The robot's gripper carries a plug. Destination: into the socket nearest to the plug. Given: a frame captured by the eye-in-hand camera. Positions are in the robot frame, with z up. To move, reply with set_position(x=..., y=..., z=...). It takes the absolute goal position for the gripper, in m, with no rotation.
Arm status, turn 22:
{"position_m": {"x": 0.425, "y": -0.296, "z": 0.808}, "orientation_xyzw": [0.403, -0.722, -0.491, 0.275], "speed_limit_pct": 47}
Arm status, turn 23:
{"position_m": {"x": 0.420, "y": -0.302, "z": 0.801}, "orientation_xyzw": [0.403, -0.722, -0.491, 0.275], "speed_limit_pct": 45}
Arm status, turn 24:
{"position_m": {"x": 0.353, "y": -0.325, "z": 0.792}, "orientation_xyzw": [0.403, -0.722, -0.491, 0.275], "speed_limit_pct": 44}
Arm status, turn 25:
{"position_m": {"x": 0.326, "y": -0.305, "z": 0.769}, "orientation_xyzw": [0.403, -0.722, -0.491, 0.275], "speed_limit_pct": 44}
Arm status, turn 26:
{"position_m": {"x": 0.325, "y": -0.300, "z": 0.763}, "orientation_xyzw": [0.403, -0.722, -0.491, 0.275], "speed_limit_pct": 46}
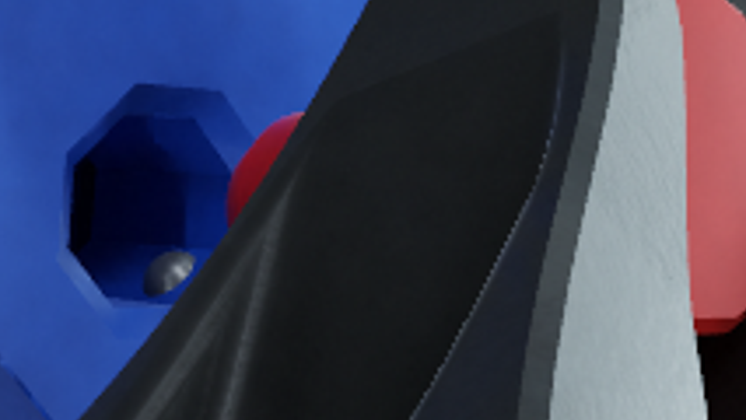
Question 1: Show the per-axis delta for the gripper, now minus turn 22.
{"x": -0.100, "y": -0.004, "z": -0.045}
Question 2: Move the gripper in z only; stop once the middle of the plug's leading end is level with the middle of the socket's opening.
set_position(x=0.325, y=-0.300, z=0.750)
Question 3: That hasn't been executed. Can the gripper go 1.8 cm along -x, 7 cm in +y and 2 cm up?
set_position(x=0.307, y=-0.230, z=0.783)
